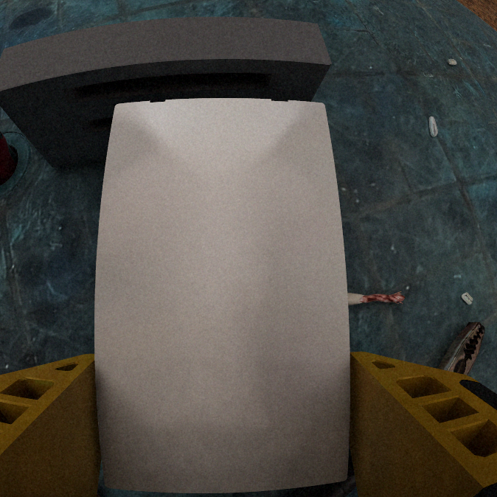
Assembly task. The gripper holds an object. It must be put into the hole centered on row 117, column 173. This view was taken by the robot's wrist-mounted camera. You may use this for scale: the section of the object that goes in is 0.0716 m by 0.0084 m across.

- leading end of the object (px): (219, 103)
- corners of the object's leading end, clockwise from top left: (114, 103), (323, 100), (318, 113), (120, 116)
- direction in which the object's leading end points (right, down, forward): [-0.03, -0.99, 0.17]
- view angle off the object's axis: 51°
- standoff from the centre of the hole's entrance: 13 mm
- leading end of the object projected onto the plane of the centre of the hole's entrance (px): (216, 76)
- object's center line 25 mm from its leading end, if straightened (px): (225, 166)
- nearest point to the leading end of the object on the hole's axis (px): (174, 142)

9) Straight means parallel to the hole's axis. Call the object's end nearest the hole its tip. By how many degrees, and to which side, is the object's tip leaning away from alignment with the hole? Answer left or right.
5 degrees, right

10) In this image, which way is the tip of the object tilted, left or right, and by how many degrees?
Right, 5 degrees

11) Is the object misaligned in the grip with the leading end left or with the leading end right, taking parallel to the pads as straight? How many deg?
1° left

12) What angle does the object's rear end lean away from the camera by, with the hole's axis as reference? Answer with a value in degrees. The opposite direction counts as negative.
-3

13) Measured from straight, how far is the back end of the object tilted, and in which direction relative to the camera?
3°, toward the camera

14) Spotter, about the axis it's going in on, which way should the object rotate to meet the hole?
Clockwise

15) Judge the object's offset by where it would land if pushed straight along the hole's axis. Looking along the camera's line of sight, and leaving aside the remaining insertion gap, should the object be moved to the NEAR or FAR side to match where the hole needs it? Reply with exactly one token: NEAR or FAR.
FAR

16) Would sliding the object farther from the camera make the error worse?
No

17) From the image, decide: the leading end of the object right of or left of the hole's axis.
right
